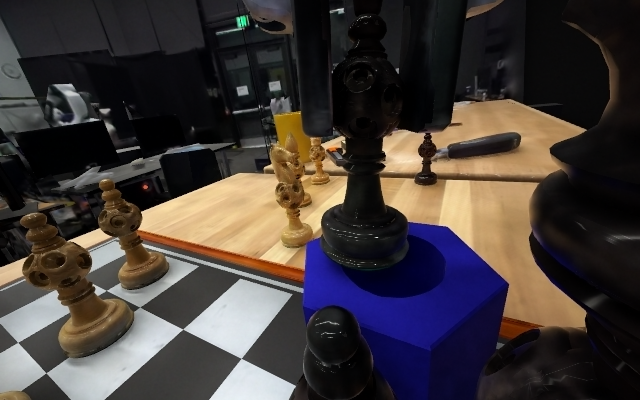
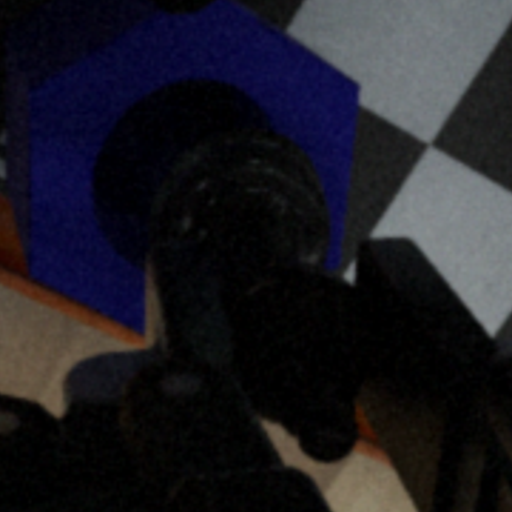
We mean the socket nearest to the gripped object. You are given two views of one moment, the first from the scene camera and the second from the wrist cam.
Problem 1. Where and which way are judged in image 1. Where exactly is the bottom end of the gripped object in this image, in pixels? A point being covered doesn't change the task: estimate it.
x=361, y=243
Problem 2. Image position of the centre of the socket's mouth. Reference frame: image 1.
x=388, y=258
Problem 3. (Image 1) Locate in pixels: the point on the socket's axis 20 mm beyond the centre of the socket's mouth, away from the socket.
x=387, y=198
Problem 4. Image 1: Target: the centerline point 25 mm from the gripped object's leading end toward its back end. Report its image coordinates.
x=363, y=168
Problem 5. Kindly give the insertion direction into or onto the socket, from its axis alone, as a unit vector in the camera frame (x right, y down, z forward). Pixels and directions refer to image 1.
[0.12, 0.92, 0.37]
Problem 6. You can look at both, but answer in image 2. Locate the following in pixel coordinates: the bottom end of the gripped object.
x=240, y=219
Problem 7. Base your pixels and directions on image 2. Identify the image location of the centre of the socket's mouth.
x=192, y=183
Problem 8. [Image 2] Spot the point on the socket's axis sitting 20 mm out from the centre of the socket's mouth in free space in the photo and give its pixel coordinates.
x=221, y=225
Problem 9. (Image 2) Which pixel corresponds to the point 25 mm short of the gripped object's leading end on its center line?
x=266, y=283
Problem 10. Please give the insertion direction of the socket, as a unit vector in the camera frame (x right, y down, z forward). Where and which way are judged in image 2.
[-0.14, -0.44, 0.88]
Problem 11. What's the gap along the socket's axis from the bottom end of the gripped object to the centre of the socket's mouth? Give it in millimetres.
3.1 mm
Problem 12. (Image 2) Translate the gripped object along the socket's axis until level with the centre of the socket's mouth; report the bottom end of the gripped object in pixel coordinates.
x=235, y=212
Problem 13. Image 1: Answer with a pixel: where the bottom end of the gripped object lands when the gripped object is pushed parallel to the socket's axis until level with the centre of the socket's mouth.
x=361, y=251
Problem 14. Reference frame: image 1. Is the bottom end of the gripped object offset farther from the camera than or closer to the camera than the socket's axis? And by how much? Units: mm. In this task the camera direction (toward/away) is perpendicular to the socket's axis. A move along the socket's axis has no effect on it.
3.5 mm farther
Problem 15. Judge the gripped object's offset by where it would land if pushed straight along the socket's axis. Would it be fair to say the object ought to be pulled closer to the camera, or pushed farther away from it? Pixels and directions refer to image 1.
pulled
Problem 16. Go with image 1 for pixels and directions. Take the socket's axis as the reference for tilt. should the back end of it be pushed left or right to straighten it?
left
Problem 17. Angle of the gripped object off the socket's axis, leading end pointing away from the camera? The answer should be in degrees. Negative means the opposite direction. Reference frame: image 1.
-3
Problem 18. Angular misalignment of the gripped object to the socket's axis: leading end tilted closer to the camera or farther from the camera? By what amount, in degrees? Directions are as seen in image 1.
3 deg closer
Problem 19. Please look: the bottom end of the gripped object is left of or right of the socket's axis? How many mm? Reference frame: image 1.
8.3 mm left
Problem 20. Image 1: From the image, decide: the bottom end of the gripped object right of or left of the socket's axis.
Left
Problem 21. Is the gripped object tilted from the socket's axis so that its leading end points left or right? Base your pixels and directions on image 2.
Right
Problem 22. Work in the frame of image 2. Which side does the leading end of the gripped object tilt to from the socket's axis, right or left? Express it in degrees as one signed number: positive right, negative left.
5
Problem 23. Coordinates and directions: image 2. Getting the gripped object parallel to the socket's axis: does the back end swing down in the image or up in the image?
Up
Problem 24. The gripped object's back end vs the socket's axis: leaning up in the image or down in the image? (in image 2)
Down
